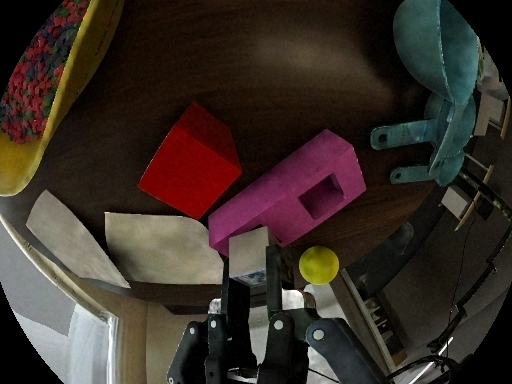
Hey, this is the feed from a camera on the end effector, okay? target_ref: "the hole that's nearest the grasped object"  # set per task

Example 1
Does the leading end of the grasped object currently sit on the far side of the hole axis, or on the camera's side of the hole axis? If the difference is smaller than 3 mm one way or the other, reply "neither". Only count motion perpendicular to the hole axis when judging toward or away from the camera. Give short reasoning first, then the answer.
Leading end at (256, 241), hole at (256, 243)
Gap along the axis ≈ 3.1 mm
Pushed straight in, it lands at (255, 237)
Its miss has a component of 5.7 px towards the camera
Scale that way ≈ 0.86 px/mm
Offset = 5.7 / 0.86 = 6.6 mm
Final answer: camera's side
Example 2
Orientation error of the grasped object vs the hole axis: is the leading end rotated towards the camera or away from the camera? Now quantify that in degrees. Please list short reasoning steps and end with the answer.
If it were straight, the grasped object would be seen about 52° from end-on
It's seen about 59° from end-on
Its rear end leans 59 - 52 = 7° away from the camera, so its leading end points towards the camera
Final answer: towards, 7°
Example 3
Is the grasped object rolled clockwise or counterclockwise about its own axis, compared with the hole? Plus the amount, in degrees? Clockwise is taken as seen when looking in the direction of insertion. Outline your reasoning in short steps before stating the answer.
Across its leading end, its midline runs from (239, 246) to (274, 235)
Matched to the hole, that would run from (241, 247) to (273, 233)
So it's rolled about 10° clockwise
Final answer: clockwise, 10°
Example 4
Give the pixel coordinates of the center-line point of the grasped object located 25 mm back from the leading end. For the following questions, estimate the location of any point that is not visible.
(260, 274)
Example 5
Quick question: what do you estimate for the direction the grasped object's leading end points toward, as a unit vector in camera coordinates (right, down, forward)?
[-0.09, -0.69, 0.72]
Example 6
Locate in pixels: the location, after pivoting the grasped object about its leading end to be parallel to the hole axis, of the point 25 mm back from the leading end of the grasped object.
(264, 271)
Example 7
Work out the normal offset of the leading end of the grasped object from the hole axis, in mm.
6.6 mm
